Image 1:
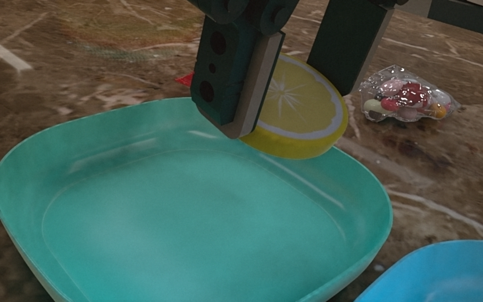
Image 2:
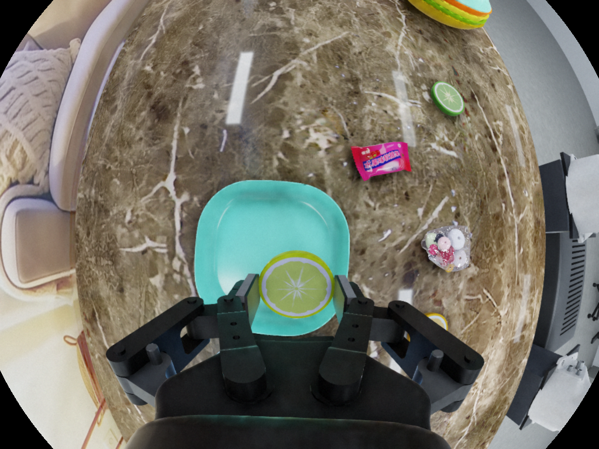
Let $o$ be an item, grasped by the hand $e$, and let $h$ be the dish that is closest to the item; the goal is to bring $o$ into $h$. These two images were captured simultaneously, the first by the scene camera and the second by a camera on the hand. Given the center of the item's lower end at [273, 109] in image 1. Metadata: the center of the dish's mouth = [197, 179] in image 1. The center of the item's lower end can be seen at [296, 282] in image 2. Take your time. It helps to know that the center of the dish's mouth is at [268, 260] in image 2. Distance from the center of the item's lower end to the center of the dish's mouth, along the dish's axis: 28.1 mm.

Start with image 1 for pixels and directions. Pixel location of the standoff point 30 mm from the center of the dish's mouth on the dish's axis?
[201, 107]
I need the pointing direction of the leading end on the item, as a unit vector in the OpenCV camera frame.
[-0.31, 0.68, 0.66]
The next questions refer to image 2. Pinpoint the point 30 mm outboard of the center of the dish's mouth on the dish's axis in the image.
[262, 264]
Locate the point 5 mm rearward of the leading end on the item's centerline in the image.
[296, 286]
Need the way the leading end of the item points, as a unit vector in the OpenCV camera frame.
[0.01, -0.27, 0.96]
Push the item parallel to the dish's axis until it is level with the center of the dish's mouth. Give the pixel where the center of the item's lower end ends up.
[296, 276]
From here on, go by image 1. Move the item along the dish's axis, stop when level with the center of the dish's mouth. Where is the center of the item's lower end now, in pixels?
[264, 173]
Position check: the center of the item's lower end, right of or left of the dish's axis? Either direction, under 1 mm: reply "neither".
Right
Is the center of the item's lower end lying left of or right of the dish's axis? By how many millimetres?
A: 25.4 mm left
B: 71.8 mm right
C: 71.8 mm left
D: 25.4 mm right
D
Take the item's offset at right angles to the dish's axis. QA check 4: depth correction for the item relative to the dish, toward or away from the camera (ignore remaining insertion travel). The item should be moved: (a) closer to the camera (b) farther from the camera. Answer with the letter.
a
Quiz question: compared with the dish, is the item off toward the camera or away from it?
Away from it
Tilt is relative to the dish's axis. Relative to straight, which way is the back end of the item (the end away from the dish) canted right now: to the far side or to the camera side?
Camera side
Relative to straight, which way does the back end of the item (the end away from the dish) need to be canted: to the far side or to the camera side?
Far side
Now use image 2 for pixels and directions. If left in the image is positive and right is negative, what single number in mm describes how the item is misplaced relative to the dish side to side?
-23.4 mm
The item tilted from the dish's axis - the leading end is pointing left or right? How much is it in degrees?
1° right
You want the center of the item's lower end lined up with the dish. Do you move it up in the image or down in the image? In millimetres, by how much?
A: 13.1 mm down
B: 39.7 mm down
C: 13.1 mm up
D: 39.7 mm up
C
